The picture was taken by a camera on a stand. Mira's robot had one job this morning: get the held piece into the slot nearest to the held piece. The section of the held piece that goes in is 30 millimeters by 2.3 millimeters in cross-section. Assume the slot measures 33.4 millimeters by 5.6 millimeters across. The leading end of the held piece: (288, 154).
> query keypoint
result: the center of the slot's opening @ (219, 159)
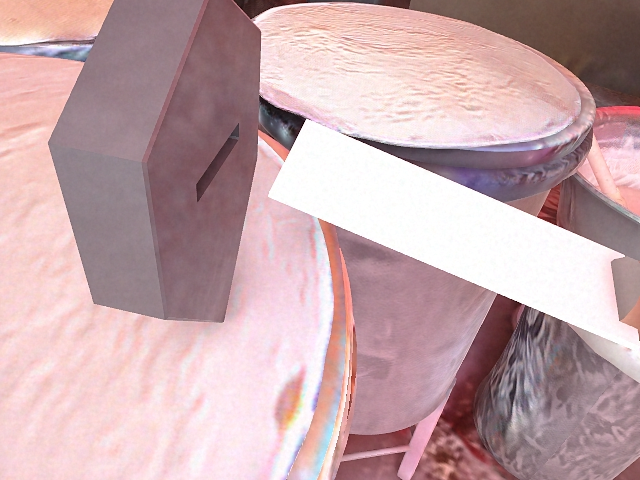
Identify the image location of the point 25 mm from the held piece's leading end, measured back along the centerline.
(379, 195)

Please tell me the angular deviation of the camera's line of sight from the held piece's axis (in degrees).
86.1

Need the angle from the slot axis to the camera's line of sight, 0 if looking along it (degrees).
73.0

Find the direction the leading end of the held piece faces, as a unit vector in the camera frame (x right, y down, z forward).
[-0.92, -0.40, -0.06]

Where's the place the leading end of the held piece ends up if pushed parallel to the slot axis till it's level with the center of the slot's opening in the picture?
(212, 139)

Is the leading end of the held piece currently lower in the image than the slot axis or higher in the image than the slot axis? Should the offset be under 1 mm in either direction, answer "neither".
Higher

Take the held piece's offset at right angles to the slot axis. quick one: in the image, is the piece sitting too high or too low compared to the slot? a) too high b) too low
a

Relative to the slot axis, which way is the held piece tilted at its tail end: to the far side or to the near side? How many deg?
5.8° to the far side

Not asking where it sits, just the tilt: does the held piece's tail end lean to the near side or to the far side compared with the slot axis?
Far side

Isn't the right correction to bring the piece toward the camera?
No

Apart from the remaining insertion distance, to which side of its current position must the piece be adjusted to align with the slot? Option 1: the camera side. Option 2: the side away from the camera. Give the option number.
2

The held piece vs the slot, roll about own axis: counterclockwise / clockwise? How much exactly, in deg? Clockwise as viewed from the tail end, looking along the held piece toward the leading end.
8.8° counterclockwise

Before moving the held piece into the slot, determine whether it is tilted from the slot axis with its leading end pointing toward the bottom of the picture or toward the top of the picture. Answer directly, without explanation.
Up

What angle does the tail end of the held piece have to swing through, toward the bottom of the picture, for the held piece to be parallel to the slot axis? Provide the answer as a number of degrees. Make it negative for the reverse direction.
-12.3

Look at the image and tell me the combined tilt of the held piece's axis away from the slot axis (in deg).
13.6
